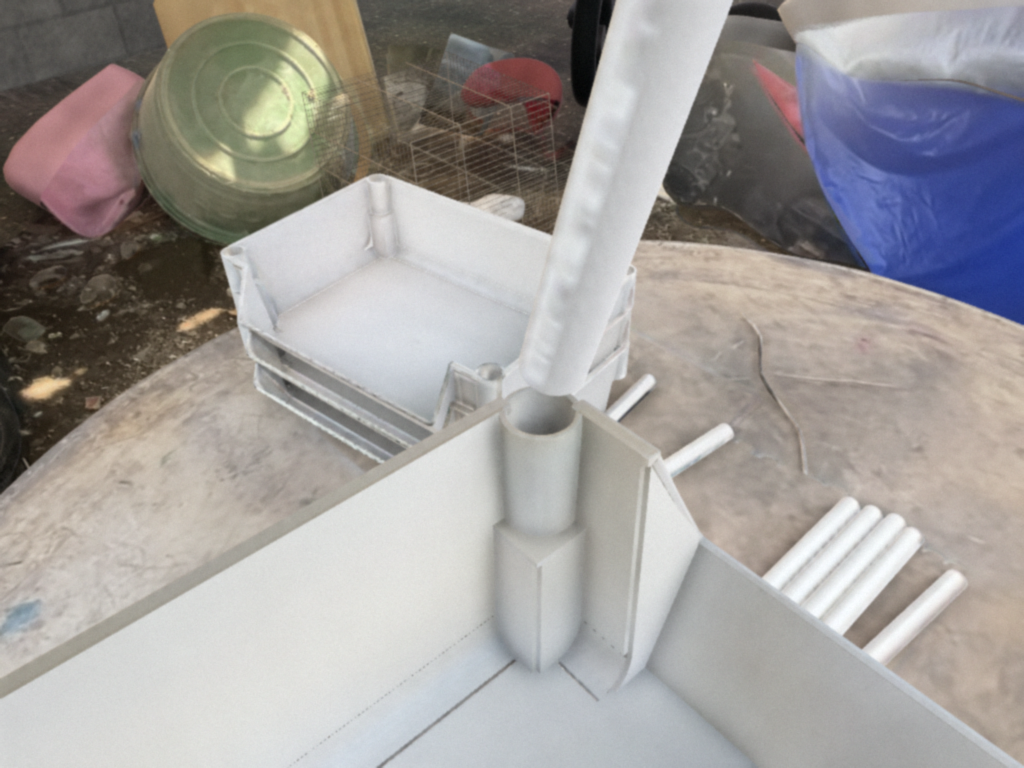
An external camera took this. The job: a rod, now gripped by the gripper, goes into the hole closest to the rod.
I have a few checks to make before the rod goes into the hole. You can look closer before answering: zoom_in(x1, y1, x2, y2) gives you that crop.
zoom_in(410, 130, 860, 580)
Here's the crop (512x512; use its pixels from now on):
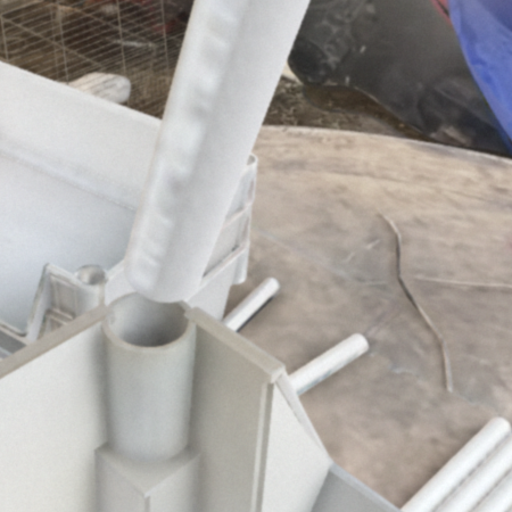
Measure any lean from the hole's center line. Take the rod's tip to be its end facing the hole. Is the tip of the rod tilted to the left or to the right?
The tip is tilted to the left.
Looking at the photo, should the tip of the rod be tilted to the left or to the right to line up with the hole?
To the right.
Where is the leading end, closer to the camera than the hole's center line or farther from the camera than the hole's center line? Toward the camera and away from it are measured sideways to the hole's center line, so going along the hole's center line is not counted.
Closer
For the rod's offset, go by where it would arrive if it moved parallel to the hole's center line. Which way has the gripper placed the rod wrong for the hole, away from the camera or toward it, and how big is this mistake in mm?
Toward the camera, 2 mm.
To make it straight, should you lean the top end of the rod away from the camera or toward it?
away
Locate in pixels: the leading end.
(161, 271)
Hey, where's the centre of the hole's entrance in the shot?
(148, 319)
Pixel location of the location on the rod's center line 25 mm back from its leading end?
(192, 176)
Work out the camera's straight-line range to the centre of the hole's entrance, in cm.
17.9 cm
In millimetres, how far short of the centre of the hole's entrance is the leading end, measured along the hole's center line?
13 mm
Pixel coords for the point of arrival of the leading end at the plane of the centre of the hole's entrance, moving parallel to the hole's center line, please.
(160, 326)
